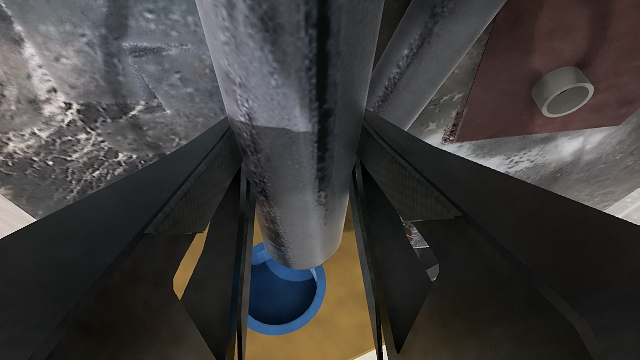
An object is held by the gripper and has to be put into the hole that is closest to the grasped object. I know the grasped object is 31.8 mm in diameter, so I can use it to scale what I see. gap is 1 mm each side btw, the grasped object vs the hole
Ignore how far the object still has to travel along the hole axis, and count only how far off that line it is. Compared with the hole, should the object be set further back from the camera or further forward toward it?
Further forward
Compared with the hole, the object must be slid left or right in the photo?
Left
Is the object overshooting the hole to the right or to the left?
right
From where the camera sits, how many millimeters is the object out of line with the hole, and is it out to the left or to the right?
13.5 mm, to the right
